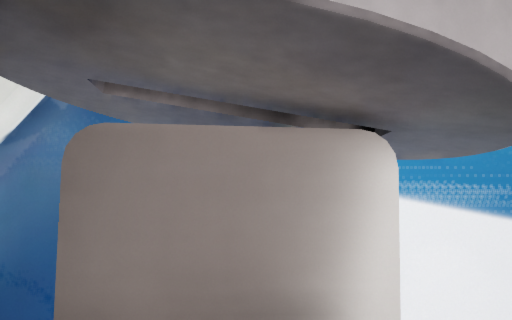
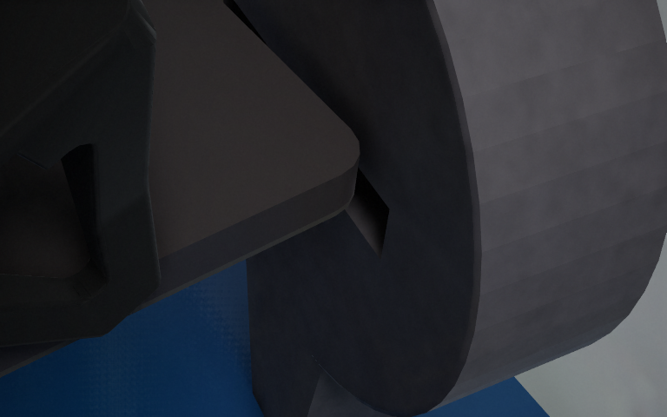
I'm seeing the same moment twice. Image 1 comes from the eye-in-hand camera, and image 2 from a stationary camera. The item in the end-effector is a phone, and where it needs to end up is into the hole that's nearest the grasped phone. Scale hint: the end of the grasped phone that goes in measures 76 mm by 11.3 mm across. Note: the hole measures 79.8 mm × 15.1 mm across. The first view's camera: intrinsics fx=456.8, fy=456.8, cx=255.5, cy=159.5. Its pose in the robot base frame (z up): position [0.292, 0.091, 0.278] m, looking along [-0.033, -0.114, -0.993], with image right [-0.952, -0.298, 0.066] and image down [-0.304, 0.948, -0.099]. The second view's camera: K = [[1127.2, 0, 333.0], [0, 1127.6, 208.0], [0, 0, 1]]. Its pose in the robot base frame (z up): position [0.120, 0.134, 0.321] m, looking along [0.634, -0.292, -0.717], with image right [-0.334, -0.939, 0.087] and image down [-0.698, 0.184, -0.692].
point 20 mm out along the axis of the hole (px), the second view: [213, 136]
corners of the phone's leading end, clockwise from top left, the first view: [83, 121], [379, 129], [364, 136], [97, 129]
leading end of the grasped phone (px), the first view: [234, 129]
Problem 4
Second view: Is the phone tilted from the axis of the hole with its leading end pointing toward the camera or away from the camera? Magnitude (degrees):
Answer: away, 6 deg
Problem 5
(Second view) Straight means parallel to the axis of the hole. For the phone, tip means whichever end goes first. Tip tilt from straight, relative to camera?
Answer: 6° away from the camera.
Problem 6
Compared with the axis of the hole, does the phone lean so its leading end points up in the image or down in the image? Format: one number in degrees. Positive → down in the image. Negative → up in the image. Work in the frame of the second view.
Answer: -6
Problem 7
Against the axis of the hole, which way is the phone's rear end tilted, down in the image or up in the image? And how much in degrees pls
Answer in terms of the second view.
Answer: down, 6 deg
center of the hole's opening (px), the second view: [296, 113]
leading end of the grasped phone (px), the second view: [266, 67]
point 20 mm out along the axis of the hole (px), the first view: [229, 183]
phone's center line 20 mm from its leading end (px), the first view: [233, 213]
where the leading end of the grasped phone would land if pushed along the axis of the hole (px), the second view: [299, 58]
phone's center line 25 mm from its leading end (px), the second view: [162, 108]
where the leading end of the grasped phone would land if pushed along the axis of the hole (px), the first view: [240, 98]
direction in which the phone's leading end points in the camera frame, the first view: [0.01, -1.00, 0.09]
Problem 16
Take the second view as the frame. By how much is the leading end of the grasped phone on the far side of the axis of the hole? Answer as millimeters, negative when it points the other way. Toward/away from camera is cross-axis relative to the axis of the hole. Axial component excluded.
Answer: -9.8
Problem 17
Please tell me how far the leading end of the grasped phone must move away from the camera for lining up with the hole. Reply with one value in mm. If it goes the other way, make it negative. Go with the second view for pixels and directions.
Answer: +9.8
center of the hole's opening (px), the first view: [241, 111]
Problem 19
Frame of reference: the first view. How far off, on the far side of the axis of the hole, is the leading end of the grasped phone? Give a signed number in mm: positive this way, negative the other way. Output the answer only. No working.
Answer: -14.9
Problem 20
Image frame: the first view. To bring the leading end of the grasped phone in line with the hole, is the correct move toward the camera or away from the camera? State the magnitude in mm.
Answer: away, 14.9 mm
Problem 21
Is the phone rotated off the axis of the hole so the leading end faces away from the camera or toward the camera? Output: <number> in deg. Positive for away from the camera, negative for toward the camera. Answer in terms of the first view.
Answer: -1
